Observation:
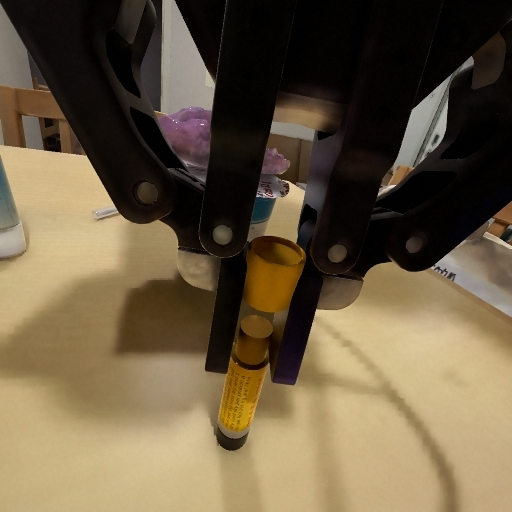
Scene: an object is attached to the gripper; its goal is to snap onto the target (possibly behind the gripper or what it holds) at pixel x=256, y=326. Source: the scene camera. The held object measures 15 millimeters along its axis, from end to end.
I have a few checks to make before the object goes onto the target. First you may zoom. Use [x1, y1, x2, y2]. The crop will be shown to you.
[140, 220, 370, 450]
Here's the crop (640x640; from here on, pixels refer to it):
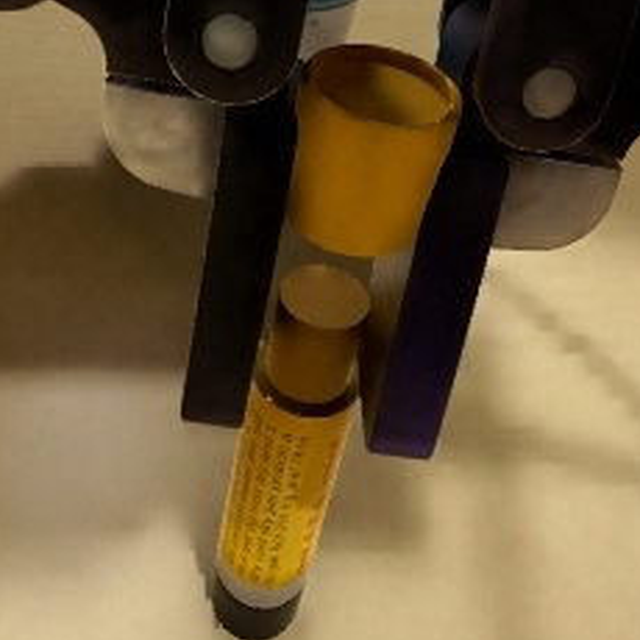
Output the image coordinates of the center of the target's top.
(325, 295)
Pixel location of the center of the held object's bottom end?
(351, 206)
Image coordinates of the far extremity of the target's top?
(331, 266)
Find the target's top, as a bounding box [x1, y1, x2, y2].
[280, 265, 369, 328]
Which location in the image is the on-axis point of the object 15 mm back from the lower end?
(382, 84)
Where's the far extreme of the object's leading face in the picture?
(360, 164)
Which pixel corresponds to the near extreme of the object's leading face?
(339, 256)
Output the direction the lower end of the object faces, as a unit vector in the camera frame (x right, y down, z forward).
[-0.18, 0.83, 0.52]
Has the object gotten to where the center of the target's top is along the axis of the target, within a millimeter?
no
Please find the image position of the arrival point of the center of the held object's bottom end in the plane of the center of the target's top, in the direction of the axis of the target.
(317, 344)
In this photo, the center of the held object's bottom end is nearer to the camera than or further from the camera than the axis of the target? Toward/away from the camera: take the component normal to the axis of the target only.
nearer
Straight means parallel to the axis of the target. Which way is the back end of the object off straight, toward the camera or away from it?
Toward the camera, by 5°.
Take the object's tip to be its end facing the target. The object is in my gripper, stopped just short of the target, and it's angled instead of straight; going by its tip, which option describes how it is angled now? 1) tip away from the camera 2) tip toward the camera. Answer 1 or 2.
1
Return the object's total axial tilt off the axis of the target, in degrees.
5 deg
